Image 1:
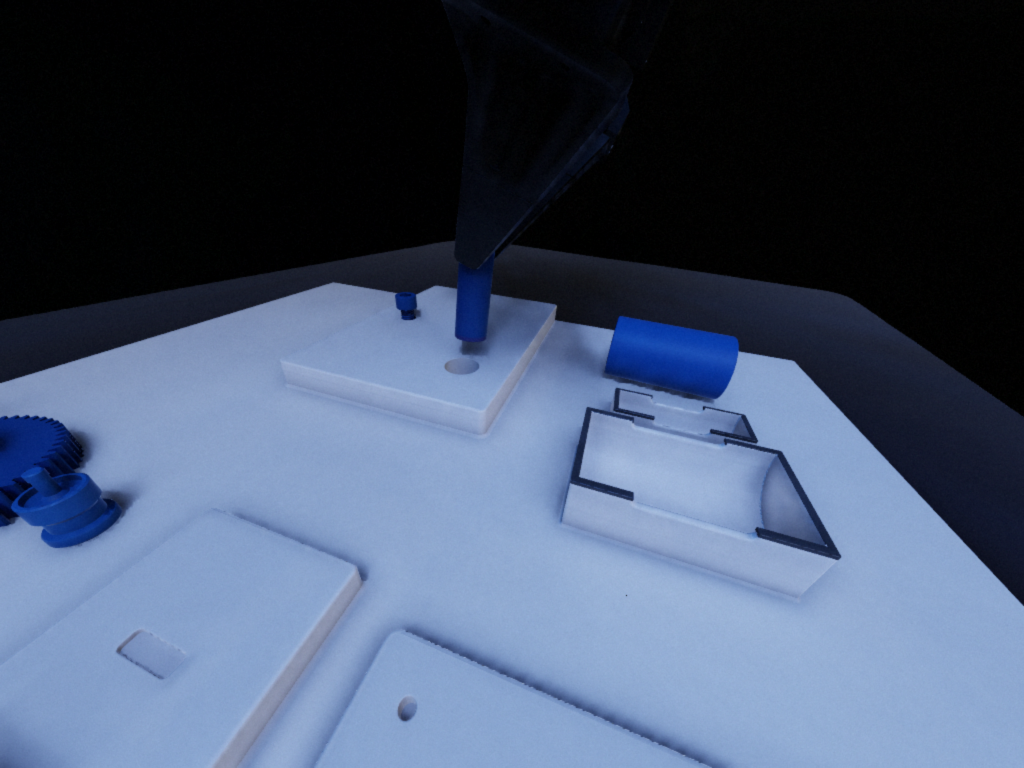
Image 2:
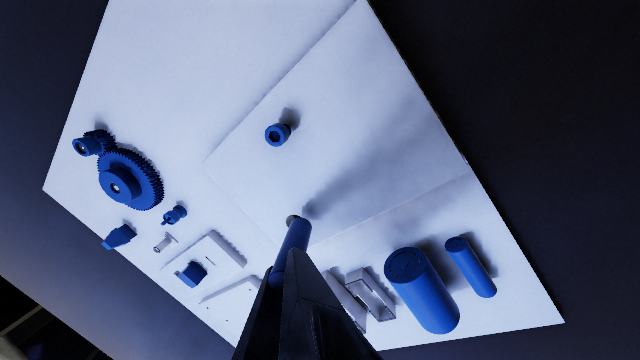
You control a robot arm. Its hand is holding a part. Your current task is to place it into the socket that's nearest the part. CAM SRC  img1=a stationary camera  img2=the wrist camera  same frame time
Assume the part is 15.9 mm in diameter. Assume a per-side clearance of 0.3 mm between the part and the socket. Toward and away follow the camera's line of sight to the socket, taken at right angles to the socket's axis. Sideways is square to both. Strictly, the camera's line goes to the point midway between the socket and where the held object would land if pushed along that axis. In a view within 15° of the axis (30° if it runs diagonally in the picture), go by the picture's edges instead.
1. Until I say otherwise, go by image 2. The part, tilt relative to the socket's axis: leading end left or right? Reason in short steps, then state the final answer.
Leading end at [301, 226]
30 mm back along its center line: [291, 256]
If it were straight, that would be at [285, 258]
The difference has a component of 4.2 px right
At about 1.68 px/mm, that's 4.2 / 1.68 = 2.5 mm
Its tail end leans asin(2.5 / 30) = 5° that way, so its leading end points left
=> Left
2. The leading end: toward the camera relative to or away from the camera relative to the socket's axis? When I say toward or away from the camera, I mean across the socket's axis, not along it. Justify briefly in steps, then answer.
Image 2: leading end at [301, 226], socket at [295, 223]
Image 1: leading end at [470, 337], socket at [462, 365]
Let g be the gap along the axis, d the offset away from image 2's camera, and s the offset to the right in image 2
s ≈ 4.7 mm
In image 2 it looks 0.0 mm out along the axis: 0.68 g + 0.73 d - 0.01 s = 0.0
In image 1 it looks 14.1 mm out along the axis: 0.88 g - 0.48 d = 14.1
Solving: g = 10.6 mm, d = -9.9 mm
=> Toward
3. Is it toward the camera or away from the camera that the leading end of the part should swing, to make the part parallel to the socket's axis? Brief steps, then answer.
If it were straight, the part would be seen about 43° from end-on
It's seen about 37° from end-on
Its tail end leans 43 - 37 = 6° toward the camera, so its leading end points away from the camera
=> Toward
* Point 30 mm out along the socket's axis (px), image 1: [460, 306]
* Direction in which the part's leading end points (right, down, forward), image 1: [-0.13, 0.90, 0.41]
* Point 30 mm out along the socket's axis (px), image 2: [280, 251]
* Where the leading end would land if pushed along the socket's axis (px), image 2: [305, 217]
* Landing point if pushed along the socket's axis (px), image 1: [470, 356]
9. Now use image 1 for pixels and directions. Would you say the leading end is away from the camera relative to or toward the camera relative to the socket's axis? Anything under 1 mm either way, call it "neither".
Away
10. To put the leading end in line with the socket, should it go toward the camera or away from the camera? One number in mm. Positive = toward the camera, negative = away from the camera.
9.9
